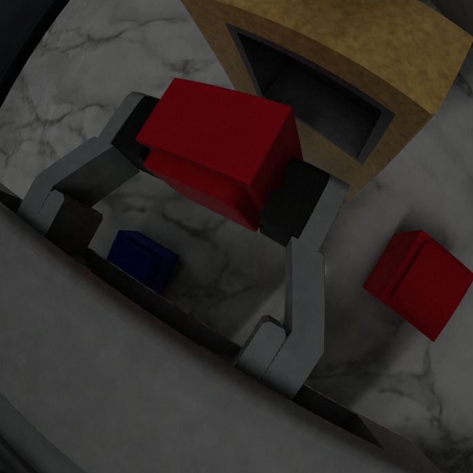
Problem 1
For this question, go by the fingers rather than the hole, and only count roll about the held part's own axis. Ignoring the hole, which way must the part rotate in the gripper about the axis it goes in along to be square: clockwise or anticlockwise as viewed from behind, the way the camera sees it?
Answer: clockwise
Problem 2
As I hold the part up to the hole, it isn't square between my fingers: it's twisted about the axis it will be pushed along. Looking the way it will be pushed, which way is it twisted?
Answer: Counterclockwise
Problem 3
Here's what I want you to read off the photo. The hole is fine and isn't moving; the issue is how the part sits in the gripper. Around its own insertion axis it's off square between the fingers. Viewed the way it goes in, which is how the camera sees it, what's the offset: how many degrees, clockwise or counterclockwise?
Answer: 11 degrees counterclockwise
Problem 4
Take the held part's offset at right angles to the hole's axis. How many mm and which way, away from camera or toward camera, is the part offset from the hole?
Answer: 8 mm away from the camera.
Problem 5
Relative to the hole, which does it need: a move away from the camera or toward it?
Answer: toward
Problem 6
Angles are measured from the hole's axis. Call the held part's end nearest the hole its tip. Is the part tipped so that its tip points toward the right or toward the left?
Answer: Its tip points toward the left.
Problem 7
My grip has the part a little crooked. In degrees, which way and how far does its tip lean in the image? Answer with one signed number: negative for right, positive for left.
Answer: 7°
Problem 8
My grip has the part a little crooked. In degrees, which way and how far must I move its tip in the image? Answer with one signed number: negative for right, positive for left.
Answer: -7°
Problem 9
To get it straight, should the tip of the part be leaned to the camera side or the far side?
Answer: Lean it 12° to the camera side.
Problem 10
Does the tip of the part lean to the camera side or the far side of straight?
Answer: It leans to the far side, by 12°.
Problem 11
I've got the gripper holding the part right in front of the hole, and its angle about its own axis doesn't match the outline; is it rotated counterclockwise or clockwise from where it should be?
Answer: It's rotated 9° counterclockwise from where it should be.
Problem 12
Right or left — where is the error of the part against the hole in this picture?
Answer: Left
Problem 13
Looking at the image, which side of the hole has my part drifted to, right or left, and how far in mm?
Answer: Left, 9 mm
